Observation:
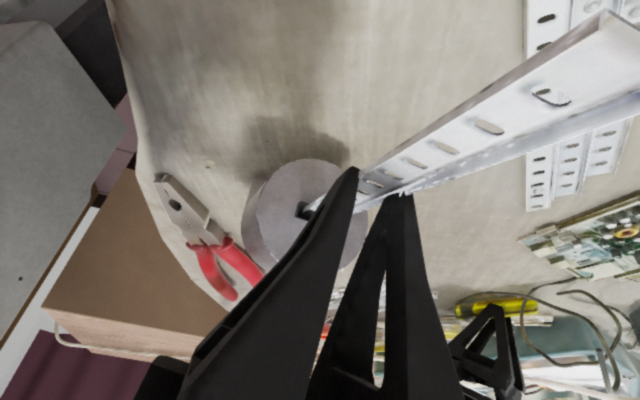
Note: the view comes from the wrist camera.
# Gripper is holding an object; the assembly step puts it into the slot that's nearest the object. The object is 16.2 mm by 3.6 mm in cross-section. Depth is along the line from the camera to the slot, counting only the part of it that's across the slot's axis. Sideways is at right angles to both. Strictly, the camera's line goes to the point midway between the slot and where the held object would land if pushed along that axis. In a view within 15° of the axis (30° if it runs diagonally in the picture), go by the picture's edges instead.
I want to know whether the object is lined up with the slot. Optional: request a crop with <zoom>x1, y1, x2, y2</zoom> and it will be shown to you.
<zoom>270, 160, 370, 260</zoom>
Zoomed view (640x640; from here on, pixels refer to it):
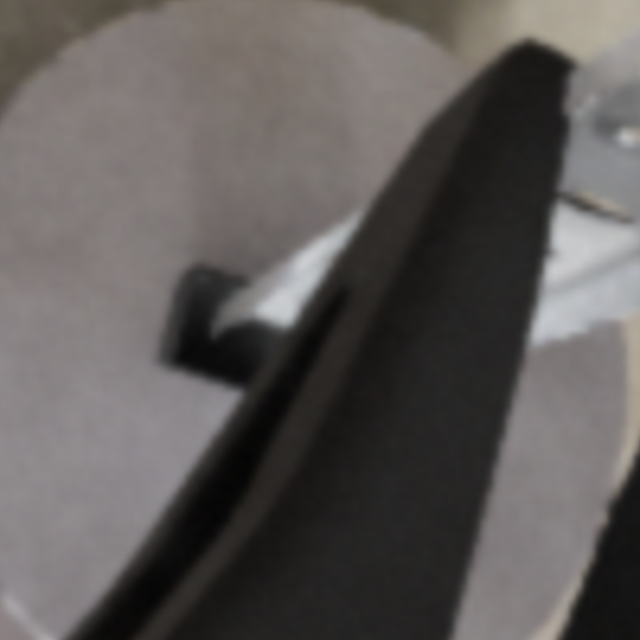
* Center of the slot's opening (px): (295, 354)
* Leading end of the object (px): (300, 350)
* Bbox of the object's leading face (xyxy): [208, 298, 389, 402]
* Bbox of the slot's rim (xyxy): [172, 270, 413, 437]
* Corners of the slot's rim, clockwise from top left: (198, 270), (413, 346), (391, 437), (172, 362)
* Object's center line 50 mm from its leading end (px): (489, 257)
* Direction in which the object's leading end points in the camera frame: [-0.26, 0.16, 0.95]
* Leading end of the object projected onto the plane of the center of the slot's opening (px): (296, 352)
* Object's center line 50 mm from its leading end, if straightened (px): (563, 234)

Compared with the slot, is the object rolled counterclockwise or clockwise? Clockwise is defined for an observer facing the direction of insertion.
Clockwise

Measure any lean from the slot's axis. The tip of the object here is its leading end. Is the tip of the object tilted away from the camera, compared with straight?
Yes

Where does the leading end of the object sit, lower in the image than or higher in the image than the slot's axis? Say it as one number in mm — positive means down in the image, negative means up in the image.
0

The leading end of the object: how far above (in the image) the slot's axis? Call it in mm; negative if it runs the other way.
0

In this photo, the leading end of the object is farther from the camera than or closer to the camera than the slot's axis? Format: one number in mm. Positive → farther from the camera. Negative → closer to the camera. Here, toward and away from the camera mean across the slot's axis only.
0
